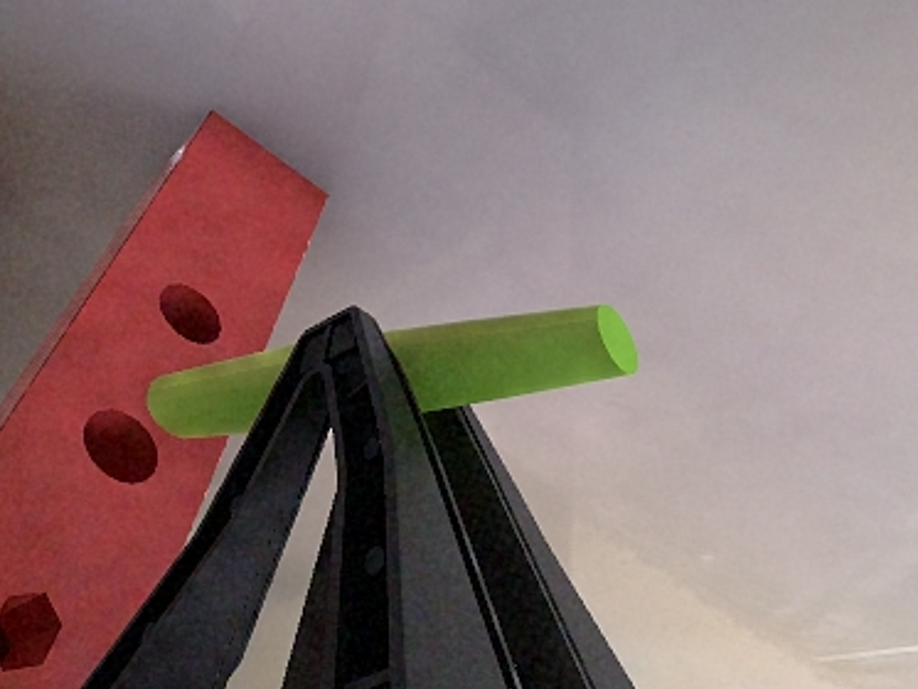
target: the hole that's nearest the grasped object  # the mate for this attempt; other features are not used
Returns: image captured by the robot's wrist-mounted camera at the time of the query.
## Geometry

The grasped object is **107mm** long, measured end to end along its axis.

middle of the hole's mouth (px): (121, 446)
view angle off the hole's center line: 26°
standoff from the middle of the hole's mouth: 26.4 mm
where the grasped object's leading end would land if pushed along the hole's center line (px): (120, 443)
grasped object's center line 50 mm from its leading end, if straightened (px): (286, 319)
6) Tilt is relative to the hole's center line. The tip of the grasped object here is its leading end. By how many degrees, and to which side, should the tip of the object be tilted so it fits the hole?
10° to the right
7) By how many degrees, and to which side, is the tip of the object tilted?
10° to the left
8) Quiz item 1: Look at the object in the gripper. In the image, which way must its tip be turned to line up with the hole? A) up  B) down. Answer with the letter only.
B
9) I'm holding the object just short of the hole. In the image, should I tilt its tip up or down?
Down
